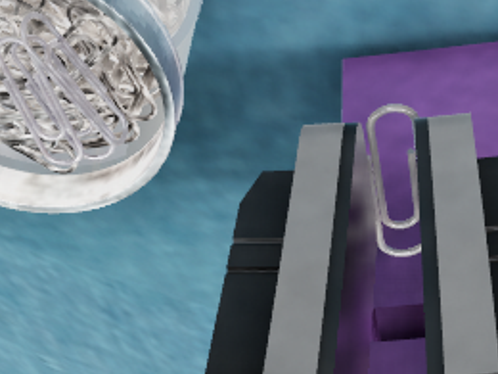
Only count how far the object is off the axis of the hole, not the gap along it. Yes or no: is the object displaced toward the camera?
No
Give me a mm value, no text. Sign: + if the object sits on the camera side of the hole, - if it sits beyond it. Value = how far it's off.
-0.6
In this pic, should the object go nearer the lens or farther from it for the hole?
Nearer
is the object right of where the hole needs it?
yes
